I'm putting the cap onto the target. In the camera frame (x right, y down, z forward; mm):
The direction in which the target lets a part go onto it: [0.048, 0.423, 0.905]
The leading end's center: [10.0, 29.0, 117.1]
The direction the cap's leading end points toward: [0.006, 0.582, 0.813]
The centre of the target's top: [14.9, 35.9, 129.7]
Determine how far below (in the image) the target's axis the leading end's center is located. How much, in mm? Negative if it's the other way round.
-0.9
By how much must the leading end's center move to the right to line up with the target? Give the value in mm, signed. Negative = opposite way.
4.2
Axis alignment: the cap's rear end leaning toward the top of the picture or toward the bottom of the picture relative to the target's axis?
Up
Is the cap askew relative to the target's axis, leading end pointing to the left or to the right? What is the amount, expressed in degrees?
2.4° left
